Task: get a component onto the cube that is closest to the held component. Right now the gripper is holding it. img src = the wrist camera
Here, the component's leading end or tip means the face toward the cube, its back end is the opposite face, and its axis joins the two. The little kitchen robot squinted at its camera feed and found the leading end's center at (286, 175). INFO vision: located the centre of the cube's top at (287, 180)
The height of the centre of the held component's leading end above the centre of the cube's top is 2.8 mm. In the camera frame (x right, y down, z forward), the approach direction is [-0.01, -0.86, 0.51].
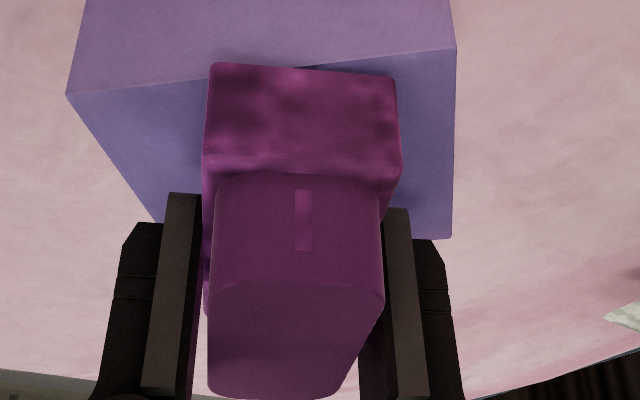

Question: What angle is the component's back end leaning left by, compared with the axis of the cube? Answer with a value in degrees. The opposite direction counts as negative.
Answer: 0
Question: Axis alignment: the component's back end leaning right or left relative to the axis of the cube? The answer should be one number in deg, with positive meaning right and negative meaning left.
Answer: 0
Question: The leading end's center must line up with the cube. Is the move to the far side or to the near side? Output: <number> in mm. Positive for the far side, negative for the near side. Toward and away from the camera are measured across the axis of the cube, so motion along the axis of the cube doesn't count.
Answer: 6.5
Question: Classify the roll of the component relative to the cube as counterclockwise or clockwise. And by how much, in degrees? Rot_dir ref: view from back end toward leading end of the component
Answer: 17° clockwise
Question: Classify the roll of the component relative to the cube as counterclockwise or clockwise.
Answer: clockwise
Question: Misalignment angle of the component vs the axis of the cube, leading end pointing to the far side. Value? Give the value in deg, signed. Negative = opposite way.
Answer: 2
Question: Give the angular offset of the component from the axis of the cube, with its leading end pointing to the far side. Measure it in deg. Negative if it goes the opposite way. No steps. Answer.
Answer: 2
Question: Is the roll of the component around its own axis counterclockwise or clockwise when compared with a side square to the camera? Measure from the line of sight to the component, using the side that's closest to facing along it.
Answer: clockwise
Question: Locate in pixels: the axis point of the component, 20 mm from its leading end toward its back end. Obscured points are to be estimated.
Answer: (285, 264)
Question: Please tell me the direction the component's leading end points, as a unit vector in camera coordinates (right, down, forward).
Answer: [-0.01, -0.85, 0.53]
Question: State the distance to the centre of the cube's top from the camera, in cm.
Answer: 14.5 cm
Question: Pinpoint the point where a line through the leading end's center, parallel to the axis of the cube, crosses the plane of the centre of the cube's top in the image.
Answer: (286, 163)
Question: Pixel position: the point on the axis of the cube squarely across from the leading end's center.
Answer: (287, 191)
